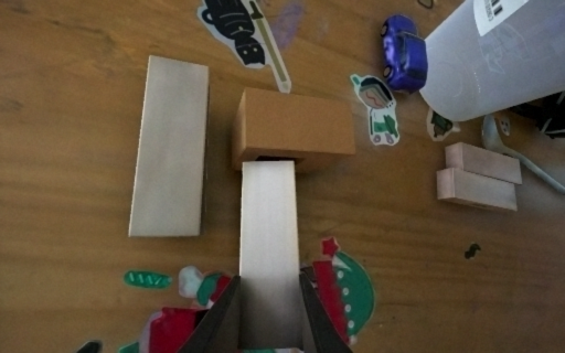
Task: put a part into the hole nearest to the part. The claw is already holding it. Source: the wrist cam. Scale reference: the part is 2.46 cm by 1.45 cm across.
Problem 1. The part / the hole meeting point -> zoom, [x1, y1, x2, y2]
[110, 13, 450, 353]
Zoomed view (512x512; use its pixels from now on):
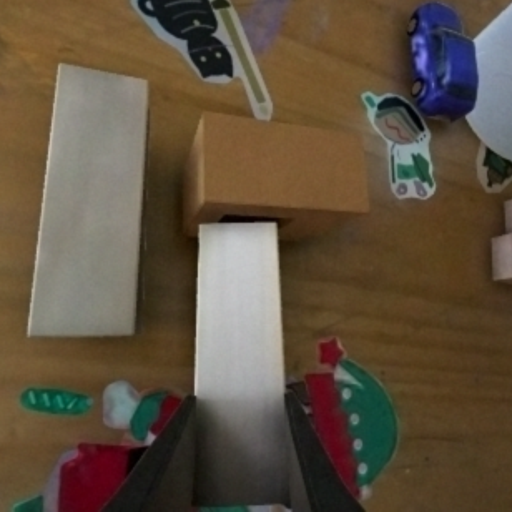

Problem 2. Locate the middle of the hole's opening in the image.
(254, 222)

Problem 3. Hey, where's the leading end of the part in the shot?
(238, 230)

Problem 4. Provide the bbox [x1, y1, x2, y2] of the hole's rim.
[214, 214, 296, 229]

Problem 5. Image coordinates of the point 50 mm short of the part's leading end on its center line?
(240, 393)

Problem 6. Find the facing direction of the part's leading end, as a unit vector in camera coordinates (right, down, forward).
[-0.03, -0.94, 0.34]

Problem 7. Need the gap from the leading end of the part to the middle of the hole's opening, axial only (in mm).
5.0 mm

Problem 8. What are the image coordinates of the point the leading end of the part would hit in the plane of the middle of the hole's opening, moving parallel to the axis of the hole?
(238, 216)

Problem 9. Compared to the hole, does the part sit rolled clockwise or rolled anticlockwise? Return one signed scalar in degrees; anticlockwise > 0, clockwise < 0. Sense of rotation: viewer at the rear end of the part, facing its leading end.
+17

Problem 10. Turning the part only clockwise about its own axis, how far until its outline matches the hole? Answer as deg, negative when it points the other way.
+17

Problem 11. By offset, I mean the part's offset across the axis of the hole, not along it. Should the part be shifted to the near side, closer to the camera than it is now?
No

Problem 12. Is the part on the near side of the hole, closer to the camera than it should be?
Yes

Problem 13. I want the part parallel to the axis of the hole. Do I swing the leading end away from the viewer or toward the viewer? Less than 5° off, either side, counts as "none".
Toward

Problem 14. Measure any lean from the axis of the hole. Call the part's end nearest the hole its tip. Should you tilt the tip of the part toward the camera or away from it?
toward

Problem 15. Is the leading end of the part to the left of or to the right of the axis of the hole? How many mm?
Left, 5.5 mm

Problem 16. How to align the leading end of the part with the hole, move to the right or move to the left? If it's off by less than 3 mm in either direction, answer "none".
Right
